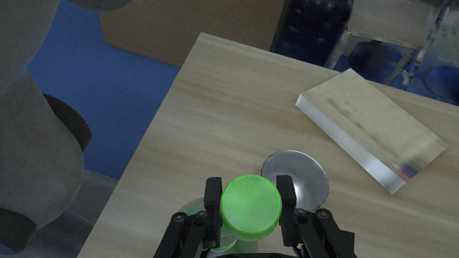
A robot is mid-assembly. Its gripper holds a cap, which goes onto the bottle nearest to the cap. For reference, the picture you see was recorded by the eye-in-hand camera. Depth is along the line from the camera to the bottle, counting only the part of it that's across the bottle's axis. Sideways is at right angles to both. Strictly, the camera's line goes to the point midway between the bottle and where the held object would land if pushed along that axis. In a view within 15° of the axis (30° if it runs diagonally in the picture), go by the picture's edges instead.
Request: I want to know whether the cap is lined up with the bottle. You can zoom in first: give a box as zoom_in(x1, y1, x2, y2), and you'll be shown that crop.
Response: zoom_in(120, 68, 310, 258)
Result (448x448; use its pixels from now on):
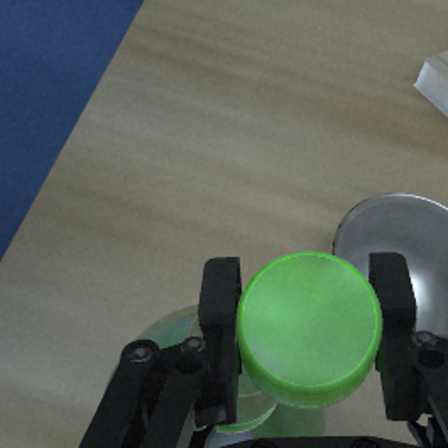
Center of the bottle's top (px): (240,346)
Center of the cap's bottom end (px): (307,338)
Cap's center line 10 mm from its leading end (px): (307,326)
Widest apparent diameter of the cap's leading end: 138 px
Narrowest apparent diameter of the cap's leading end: 136 px
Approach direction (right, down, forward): [-0.14, 0.59, 0.80]
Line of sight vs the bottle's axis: 23°
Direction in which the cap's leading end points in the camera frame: [0.06, 0.47, 0.88]
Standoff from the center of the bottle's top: 0.67 cm
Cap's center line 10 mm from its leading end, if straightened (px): (316,319)
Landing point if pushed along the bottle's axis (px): (301,349)

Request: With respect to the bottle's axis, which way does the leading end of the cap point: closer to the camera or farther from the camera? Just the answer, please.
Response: Farther

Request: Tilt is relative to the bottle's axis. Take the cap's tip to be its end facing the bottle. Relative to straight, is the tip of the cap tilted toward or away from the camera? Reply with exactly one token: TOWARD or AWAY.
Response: AWAY

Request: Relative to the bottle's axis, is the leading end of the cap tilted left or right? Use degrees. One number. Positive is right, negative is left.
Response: 7

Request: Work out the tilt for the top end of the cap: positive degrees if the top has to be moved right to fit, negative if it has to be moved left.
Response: +7°
